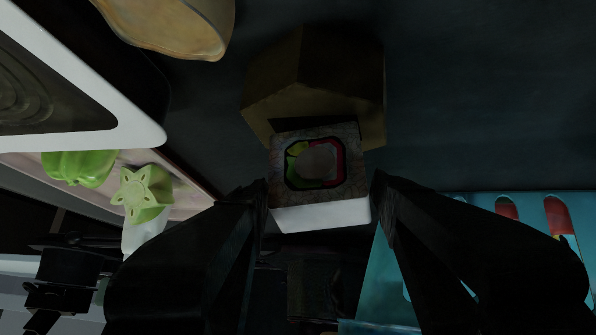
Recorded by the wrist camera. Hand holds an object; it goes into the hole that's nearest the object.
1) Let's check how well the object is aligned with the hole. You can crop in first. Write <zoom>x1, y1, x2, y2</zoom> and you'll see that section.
<zoom>240, 110, 400, 270</zoom>
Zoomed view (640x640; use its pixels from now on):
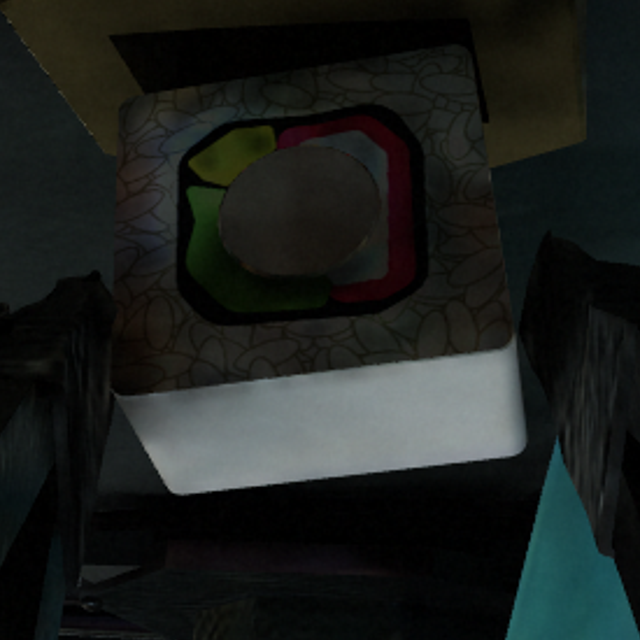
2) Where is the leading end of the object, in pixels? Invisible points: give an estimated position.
(307, 133)
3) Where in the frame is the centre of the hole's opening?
(304, 80)
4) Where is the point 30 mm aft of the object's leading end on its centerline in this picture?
(323, 371)
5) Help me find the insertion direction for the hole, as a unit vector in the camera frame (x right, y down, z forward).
[0.10, -0.92, 0.39]
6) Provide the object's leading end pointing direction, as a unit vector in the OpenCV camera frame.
[-0.02, -0.81, 0.59]
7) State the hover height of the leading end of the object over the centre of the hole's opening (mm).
6.4 mm
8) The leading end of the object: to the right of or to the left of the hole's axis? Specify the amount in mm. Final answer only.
right, 0.9 mm
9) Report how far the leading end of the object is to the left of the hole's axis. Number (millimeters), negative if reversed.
-0.9
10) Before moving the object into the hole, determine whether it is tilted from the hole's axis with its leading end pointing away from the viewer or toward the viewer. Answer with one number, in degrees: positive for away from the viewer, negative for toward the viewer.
13
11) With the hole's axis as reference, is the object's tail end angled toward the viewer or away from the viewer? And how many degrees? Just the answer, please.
toward, 13°
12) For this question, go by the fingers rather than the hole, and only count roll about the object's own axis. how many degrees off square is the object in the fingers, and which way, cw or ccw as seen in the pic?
11° ccw
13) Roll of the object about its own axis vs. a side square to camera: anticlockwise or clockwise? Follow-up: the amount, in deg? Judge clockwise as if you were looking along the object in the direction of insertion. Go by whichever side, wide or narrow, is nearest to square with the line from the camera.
anticlockwise, 7°
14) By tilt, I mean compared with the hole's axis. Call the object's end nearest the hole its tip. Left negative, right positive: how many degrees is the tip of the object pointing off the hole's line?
-7°
